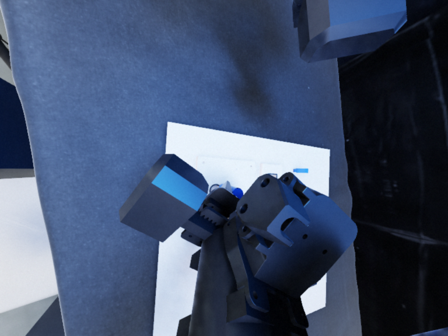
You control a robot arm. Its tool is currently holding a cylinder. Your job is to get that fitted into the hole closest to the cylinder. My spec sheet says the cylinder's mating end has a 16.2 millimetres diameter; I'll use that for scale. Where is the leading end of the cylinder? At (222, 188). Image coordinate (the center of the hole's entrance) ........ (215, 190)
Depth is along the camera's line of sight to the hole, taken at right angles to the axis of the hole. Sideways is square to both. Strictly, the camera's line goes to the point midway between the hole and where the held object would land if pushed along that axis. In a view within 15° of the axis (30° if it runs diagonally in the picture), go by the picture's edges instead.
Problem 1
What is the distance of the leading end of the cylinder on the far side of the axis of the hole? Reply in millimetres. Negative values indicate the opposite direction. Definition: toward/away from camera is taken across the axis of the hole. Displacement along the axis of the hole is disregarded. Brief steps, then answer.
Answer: Leading end at (222, 188), hole at (215, 190)
Gap along the axis ≈ 19.3 mm
Pushed straight in, it lands at (218, 187)
Its miss has a component of 1.7 px further from the camera
Scale that way ≈ 0.56 px/mm
Offset = 1.7 / 0.56 = 3.0 mm
So: 3.0

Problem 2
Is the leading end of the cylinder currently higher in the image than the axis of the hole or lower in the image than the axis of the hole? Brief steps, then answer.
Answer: Leading end at (222, 188), hole at (215, 190)
Gap along the axis ≈ 19.3 mm
Pushed straight in, it lands at (218, 187)
Its miss has a component of 3.8 px toward the top of the picture
Scale that way ≈ 0.61 px/mm
Offset = 3.8 / 0.61 = 6.2 mm
So: higher
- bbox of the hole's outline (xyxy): [210, 185, 220, 195]
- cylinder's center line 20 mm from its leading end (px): (228, 190)
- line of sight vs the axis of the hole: 21°
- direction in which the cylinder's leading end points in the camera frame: [-0.37, 0.00, 0.93]
